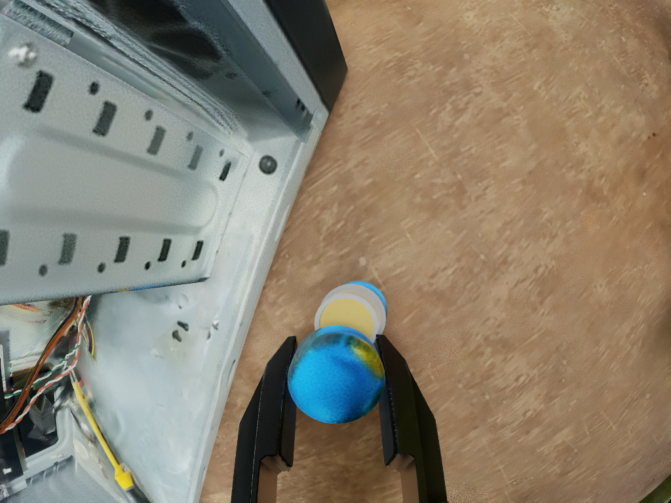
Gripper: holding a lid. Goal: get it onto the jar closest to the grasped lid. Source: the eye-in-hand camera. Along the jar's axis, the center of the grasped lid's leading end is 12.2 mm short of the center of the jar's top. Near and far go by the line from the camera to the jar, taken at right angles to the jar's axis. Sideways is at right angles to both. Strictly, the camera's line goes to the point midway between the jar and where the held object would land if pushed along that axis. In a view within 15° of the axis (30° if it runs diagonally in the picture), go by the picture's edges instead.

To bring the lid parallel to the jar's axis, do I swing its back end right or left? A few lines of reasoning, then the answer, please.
Leading end at (336, 366)
10 mm back along its center line: (336, 374)
If it were straight, that would be at (331, 375)
The difference has a component of 4.2 px right
At about 2.79 px/mm, that's 4.2 / 2.79 = 1.5 mm
Its back end leans asin(1.5 / 10) = 9° that way, so its leading end points left
Final answer: Left
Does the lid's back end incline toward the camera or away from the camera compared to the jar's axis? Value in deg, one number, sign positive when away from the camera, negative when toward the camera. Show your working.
Leading end at (336, 366)
10 mm back along its center line: (336, 374)
If it were straight, that would be at (331, 375)
The difference has a component of 3.0 px toward the camera
At about 2.52 px/mm, that's 3.0 / 2.52 = 1.2 mm
Its back end leans asin(1.2 / 10) = 7° that way, so its leading end points away from the camera
Final answer: -7
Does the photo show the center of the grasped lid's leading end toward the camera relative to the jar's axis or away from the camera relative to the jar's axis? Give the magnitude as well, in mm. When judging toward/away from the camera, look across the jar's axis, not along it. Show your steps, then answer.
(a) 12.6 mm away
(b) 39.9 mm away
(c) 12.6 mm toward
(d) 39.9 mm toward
Leading end at (336, 366), jar at (345, 325)
Gap along the axis ≈ 12.2 mm
Pushed straight on, it lands at (341, 356)
Its miss has a component of 28.4 px away from the camera
Scale that way ≈ 2.26 px/mm
Offset = 28.4 / 2.26 = 12.6 mm
Final answer: a
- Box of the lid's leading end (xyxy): [293, 324, 379, 404]
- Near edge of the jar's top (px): (363, 298)
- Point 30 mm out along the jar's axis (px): (330, 345)
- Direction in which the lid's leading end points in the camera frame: [0.00, 0.03, 1.00]
